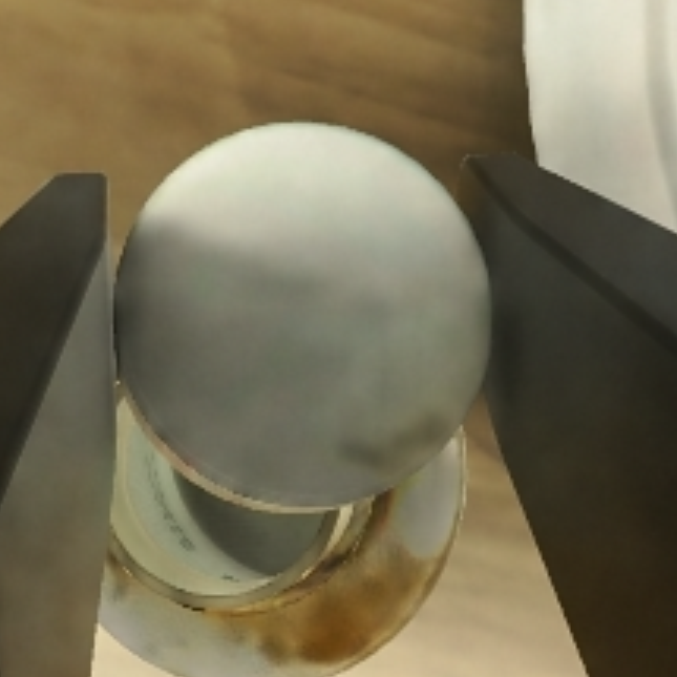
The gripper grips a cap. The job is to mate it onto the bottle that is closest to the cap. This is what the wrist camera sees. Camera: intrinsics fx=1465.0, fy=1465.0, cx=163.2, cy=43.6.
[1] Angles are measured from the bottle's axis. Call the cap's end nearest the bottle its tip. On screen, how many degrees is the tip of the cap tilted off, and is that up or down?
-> 3°, down

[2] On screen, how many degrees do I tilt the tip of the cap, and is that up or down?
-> 3°, up

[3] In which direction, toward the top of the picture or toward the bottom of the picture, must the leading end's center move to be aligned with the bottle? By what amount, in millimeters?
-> down, 11.5 mm

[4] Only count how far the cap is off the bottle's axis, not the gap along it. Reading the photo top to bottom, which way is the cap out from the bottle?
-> Toward the top

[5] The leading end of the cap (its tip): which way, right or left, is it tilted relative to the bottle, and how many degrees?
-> Left, 10°

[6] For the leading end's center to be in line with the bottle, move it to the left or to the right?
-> left

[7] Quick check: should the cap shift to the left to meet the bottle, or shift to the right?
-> It should shift to the left.

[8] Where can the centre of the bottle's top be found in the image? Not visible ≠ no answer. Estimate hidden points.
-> (213, 471)

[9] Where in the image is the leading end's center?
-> (290, 323)

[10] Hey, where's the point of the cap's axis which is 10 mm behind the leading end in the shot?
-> (302, 309)

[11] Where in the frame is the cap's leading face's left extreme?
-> (109, 321)

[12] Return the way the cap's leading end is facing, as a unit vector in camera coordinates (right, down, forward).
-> [0.00, 0.28, 0.96]

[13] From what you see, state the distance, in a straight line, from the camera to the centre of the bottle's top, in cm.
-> 12.6 cm

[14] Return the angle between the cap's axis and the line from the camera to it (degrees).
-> 7°

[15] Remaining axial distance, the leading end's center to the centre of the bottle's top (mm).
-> Unclear from nearly end-on: about 3 to 16 mm. A look from the side would help.

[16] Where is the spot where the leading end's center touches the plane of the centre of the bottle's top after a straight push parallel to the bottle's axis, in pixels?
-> (303, 329)

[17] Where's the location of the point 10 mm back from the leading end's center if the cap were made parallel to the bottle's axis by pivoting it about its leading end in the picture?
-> (277, 317)
